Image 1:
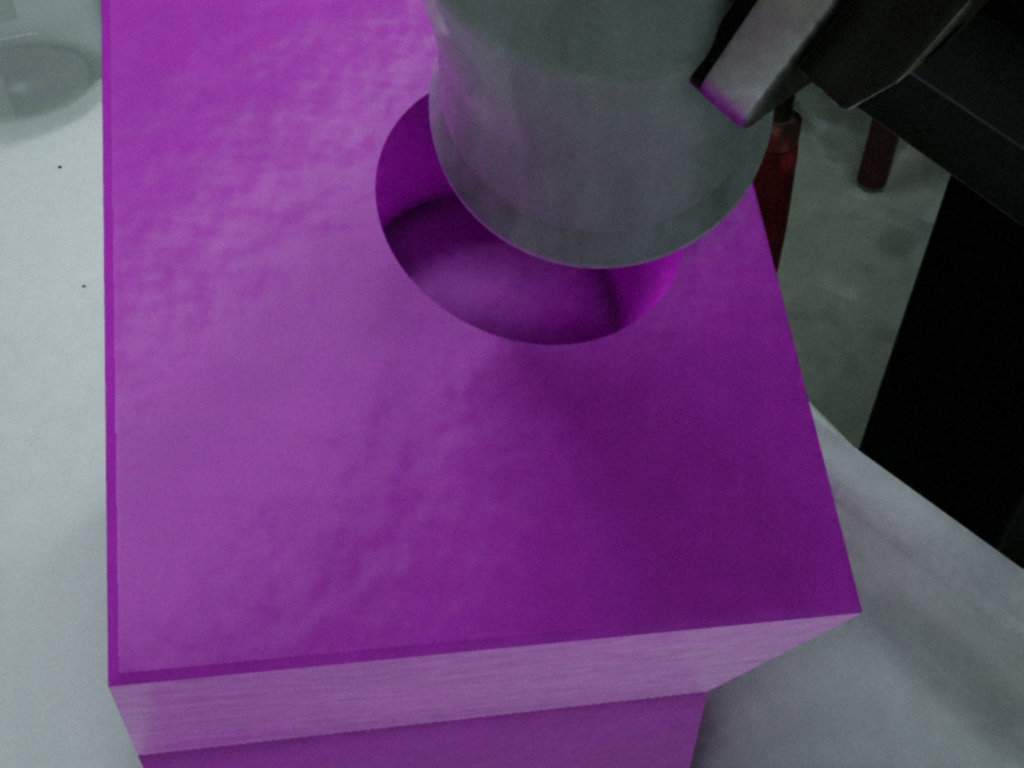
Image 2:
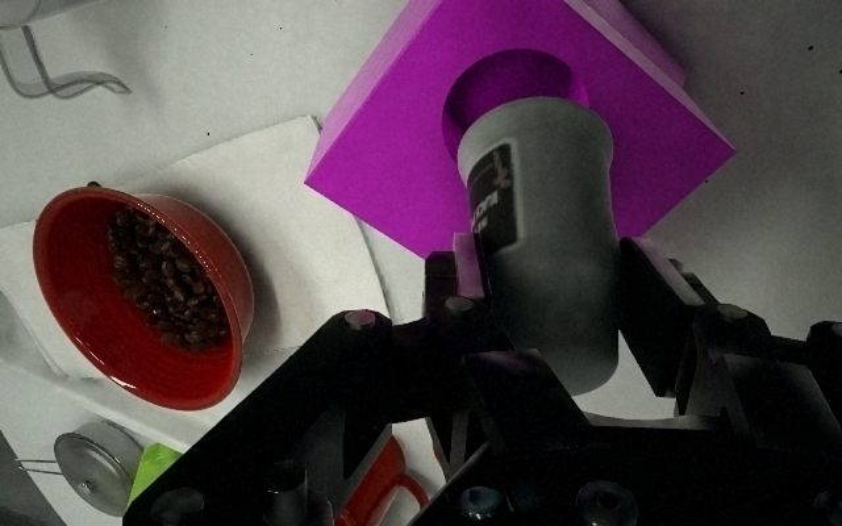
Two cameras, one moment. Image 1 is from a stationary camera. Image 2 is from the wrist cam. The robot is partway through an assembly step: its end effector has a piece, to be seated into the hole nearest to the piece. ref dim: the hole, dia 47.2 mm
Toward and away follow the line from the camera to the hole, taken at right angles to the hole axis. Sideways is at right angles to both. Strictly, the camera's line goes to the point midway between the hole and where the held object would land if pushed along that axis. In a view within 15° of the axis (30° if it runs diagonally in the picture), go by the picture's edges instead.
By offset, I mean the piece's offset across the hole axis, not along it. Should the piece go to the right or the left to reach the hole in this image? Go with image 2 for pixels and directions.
The left
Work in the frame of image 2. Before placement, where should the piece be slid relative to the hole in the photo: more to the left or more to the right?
It should be slid more to the left.
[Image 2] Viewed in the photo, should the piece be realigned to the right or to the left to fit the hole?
Left
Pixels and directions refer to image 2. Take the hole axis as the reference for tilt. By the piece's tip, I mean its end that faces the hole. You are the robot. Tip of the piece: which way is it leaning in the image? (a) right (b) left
a
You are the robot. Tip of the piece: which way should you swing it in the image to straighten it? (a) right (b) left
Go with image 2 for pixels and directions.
b
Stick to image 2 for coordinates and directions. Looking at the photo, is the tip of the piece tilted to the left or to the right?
To the right.
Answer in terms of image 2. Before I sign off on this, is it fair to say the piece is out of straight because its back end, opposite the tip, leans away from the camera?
Yes
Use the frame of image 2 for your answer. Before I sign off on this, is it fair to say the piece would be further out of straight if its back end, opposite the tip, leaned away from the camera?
Yes
